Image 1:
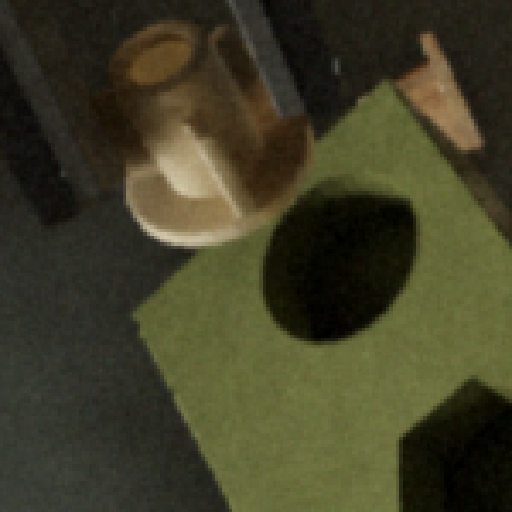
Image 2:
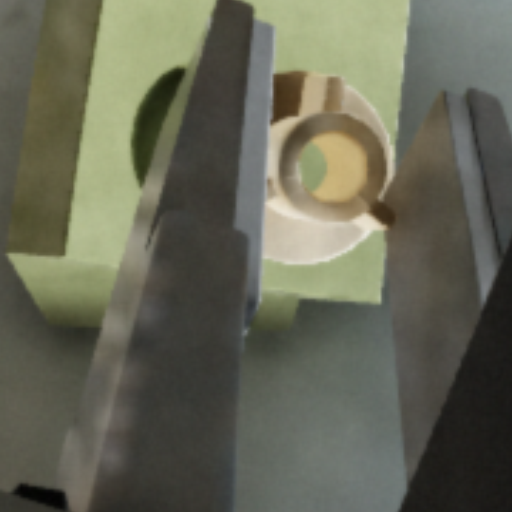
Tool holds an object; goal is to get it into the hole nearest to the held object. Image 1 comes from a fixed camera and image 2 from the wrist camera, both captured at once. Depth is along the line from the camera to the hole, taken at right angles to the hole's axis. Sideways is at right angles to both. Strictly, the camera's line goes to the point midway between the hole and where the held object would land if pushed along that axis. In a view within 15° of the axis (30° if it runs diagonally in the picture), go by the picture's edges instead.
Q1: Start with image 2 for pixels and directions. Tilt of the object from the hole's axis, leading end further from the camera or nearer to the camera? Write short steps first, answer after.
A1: Leading end at (296, 167)
10 mm back along its center line: (315, 167)
If it were straight, that would be at (341, 163)
The difference has a component of 23.5 px nearer to the camera
At about 7.17 px/mm, that's 23.5 / 7.17 = 3.3 mm
Its tail end leans asin(3.3 / 10) = 19° that way, so its leading end points further from the camera
Final answer: Further

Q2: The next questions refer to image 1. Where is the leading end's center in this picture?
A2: (224, 173)

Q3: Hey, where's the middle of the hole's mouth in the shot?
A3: (337, 256)

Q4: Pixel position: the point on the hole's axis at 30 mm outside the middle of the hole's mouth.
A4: (195, 153)

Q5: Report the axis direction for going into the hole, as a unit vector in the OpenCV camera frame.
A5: [0.45, 0.27, 0.85]

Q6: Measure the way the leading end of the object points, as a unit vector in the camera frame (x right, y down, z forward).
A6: [0.23, 0.53, 0.82]

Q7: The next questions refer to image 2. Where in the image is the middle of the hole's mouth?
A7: (213, 148)

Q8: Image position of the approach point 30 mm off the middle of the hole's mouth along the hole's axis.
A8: (331, 134)

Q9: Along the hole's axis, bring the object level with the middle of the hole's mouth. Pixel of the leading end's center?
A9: (216, 173)

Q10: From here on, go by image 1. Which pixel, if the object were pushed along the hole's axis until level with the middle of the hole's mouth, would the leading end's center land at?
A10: (321, 244)

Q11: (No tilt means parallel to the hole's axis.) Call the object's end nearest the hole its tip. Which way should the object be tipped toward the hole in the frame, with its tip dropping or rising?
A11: rising

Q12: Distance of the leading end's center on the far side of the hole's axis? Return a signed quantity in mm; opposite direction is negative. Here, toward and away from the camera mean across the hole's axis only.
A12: 3.6

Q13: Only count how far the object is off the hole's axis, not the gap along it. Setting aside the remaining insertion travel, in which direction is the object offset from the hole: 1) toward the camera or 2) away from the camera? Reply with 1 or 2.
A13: 2
